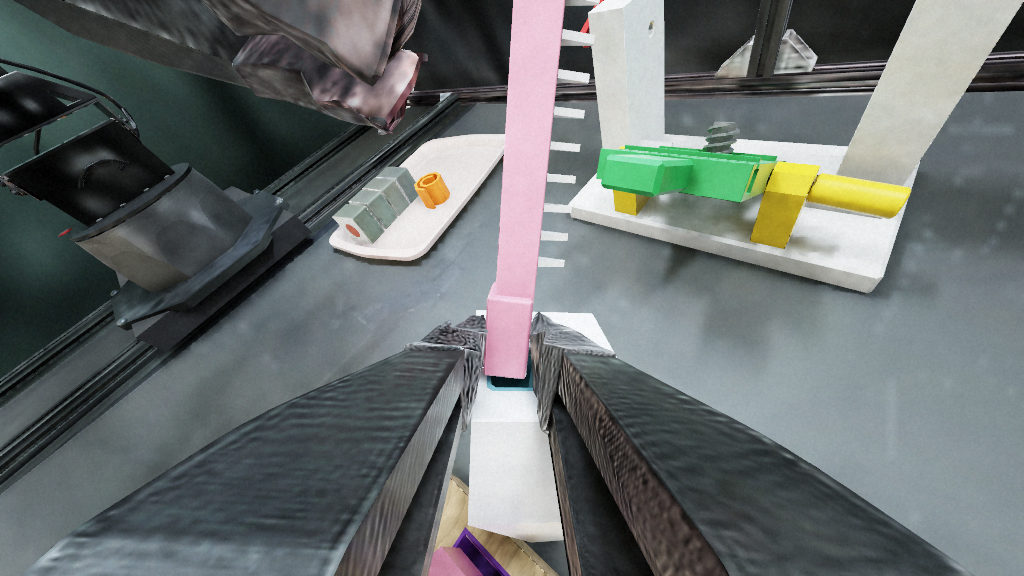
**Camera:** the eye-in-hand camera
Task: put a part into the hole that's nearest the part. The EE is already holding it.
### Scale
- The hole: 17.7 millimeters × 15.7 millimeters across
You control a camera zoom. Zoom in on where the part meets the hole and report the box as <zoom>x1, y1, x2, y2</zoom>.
<zoom>410, 200, 650, 440</zoom>
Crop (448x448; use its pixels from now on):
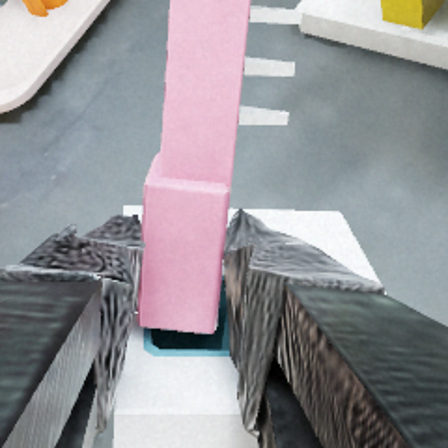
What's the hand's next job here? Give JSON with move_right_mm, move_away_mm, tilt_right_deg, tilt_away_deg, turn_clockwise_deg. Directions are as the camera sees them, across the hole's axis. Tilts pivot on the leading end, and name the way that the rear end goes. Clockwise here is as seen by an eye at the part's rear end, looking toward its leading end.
{"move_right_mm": 3.1, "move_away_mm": 3.2, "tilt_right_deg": 1, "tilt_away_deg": -5, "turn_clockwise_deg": -9}
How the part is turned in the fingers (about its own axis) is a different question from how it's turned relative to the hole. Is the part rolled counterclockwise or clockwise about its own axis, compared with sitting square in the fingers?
Clockwise
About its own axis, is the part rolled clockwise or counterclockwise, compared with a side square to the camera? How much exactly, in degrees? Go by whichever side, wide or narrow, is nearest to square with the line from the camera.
3° clockwise
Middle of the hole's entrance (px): [198, 312]
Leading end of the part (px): [179, 307]
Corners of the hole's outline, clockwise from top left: [149, 278], [237, 280], [253, 350], [151, 349]
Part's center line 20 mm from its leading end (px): [188, 192]
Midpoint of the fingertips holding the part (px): [182, 233]
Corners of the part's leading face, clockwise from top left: [148, 281], [218, 288], [215, 338], [135, 330]
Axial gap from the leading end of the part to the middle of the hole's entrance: 3.1 mm
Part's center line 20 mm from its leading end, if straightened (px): [189, 198]
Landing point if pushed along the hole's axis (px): [178, 323]
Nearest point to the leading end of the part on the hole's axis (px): [199, 297]
